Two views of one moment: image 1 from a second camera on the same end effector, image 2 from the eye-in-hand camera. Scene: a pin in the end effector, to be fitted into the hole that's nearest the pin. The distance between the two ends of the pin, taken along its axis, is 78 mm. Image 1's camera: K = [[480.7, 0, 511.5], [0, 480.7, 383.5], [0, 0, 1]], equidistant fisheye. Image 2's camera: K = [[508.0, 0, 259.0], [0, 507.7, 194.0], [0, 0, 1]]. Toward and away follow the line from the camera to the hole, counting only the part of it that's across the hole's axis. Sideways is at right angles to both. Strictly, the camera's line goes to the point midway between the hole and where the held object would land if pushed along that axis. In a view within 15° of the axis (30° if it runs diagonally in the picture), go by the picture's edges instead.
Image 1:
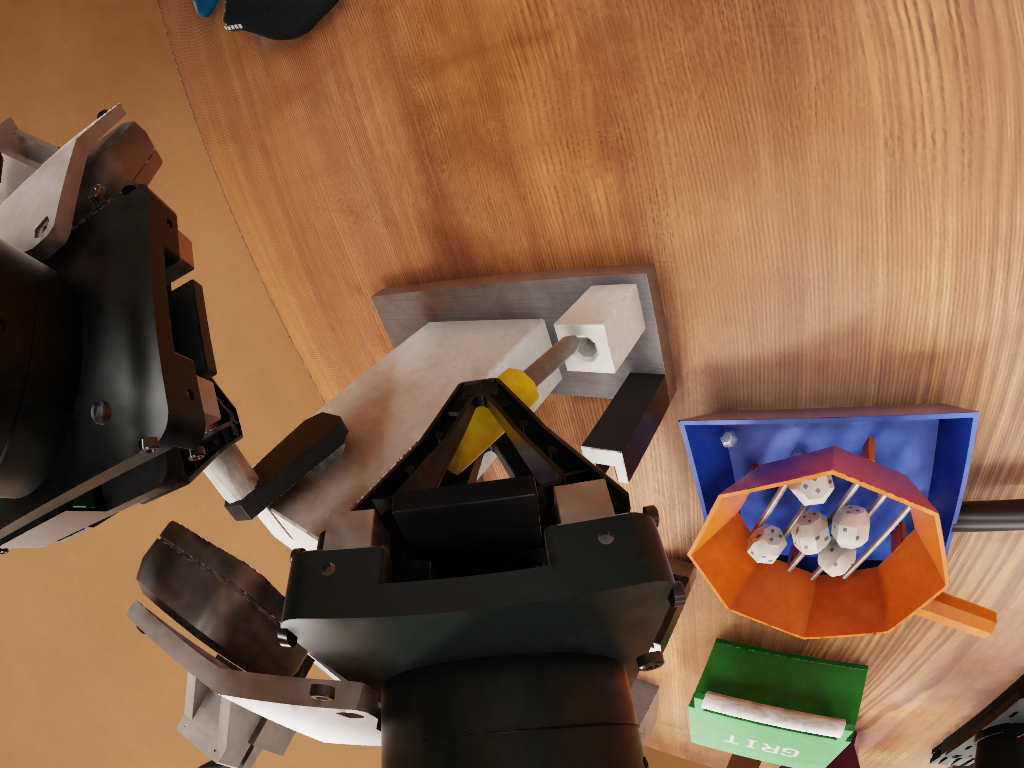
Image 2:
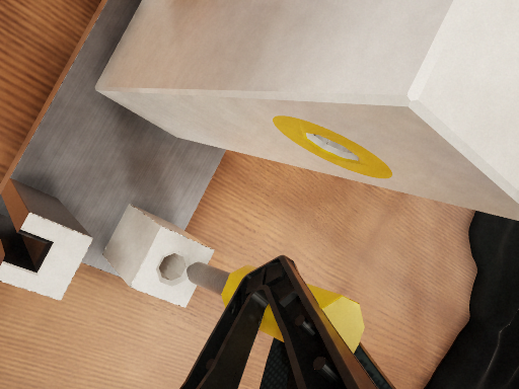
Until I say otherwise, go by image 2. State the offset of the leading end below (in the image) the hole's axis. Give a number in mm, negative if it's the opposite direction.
1.4
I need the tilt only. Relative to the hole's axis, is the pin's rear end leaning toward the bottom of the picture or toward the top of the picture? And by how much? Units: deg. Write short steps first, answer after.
Leading end at (191,270)
50 mm back along its center line: (271,303)
If it were straight, that would be at (260,325)
The difference has a component of 18.6 px toward the top of the picture
At about 3.27 px/mm, that's 18.6 / 3.27 = 5.7 mm
Its rear end leans asin(5.7 / 50) = 7° that way, so its leading end points toward the bottom of the picture
Final answer: up, 7°
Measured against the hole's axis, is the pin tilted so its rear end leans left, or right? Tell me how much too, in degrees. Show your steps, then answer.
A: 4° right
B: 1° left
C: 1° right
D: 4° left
Leading end at (191,270)
50 mm back along its center line: (271,303)
If it were straight, that would be at (260,325)
The difference has a component of 12.0 px right
At about 3.12 px/mm, that's 12.0 / 3.12 = 3.8 mm
Its rear end leans asin(3.8 / 50) = 4° that way, so its leading end points left
Final answer: A
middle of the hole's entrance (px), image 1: (584,348)
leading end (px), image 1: (575,339)
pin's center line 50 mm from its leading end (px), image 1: (497,407)
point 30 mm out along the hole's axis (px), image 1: (550,389)
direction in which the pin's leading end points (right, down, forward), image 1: [0.63, -0.55, 0.55]
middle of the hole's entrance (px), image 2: (174,268)
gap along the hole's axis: 1.7 mm
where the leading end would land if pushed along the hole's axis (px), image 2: (189,268)
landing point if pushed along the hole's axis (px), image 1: (577,337)
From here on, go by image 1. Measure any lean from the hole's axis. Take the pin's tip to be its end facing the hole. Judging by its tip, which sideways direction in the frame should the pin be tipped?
Left
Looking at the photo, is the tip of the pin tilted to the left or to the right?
To the right.
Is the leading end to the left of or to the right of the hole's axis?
left
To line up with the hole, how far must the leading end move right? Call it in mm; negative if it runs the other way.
5.5
